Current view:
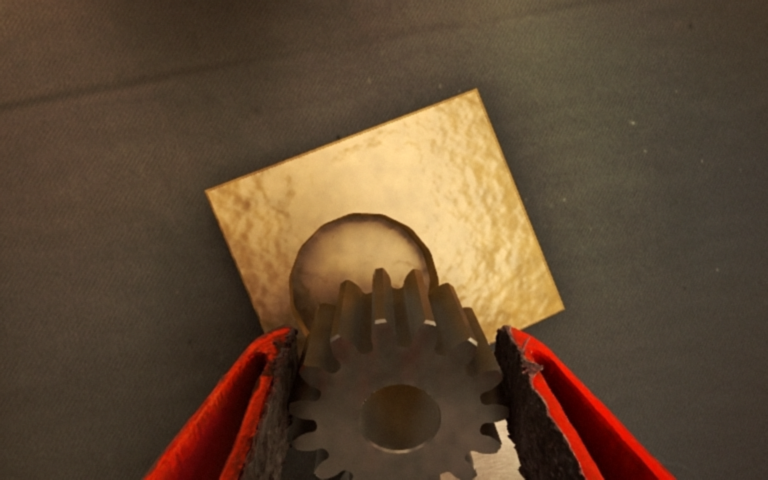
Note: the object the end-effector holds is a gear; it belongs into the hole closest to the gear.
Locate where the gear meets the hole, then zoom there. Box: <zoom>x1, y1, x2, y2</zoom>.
<zoom>140, 60, 560, 480</zoom>
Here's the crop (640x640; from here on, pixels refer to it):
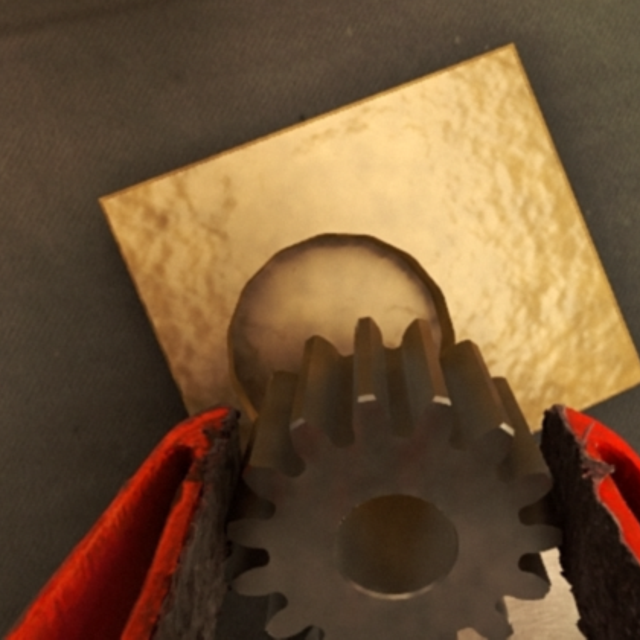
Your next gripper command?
Tilt the gear's tail end 6° to the right and 19° toward the top of the picture, pivoting on its leading end. Move the gear 5.2 mm to the left and 12.8 mm toward the top of the picture. Then slide it straight in.
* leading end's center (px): (386, 437)
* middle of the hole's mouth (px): (343, 346)
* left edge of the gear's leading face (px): (254, 433)
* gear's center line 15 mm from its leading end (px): (391, 495)
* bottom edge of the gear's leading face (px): (385, 546)
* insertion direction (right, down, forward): [-0.13, 0.02, 0.99]
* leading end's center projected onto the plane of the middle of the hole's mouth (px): (370, 413)
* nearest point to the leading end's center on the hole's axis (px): (355, 358)
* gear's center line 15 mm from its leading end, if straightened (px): (404, 461)
